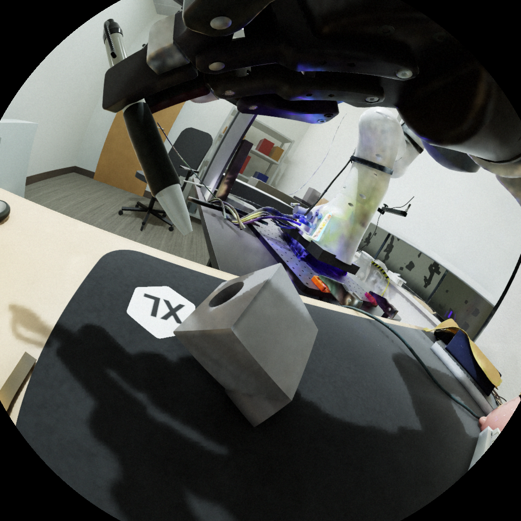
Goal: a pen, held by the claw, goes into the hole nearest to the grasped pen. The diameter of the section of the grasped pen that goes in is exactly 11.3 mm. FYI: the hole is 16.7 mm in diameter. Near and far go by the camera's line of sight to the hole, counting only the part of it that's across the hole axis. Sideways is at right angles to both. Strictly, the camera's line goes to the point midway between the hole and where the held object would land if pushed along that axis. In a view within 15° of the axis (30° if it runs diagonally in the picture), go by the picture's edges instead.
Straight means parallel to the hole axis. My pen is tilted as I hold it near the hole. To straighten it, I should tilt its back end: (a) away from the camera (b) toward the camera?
a
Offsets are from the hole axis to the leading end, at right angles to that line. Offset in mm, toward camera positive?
5.3 mm
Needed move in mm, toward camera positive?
-5.3 mm
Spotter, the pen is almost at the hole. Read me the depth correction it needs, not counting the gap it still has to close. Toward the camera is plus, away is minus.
-5.3 mm
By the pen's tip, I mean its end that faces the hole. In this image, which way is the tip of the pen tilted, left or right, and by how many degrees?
Left, 4.3 degrees
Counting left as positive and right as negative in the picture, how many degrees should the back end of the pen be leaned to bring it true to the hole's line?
4.3°
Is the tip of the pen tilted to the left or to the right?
The tip is tilted to the left.
